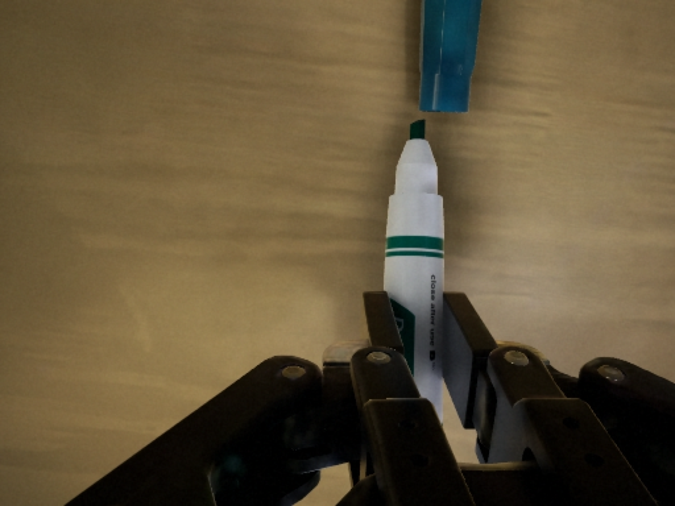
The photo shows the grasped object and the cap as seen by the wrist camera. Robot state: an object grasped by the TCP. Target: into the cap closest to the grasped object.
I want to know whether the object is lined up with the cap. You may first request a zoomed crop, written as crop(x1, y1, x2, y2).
crop(350, 40, 520, 210)
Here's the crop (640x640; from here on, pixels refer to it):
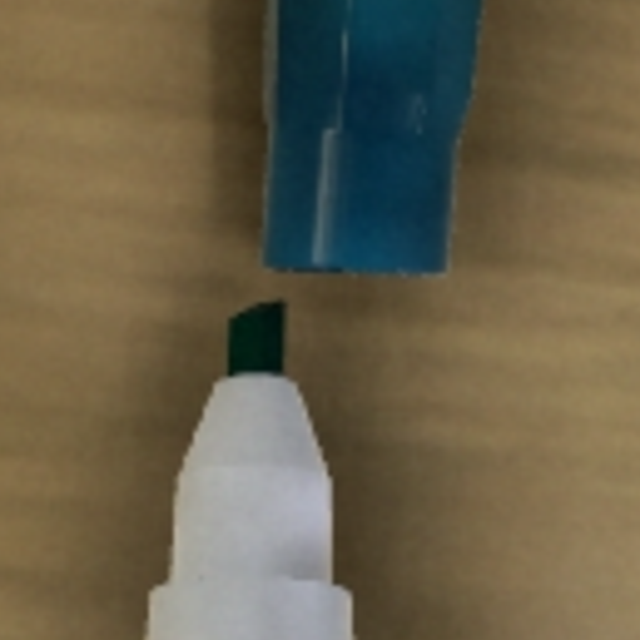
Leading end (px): (262, 296)
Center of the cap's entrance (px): (353, 271)
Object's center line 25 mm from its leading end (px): (254, 604)
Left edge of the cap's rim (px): (270, 269)
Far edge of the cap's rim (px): (351, 273)
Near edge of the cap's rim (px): (355, 270)
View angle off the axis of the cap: 89 degrees
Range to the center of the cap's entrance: 18.2 cm
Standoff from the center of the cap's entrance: 2.1 mm
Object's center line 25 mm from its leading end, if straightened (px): (242, 606)
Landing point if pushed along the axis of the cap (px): (264, 269)
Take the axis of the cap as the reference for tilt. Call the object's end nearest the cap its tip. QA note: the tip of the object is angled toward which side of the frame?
Left
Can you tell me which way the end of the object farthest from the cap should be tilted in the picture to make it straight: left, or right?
Left
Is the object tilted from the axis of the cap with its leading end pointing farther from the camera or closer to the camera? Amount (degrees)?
Farther, 18 degrees
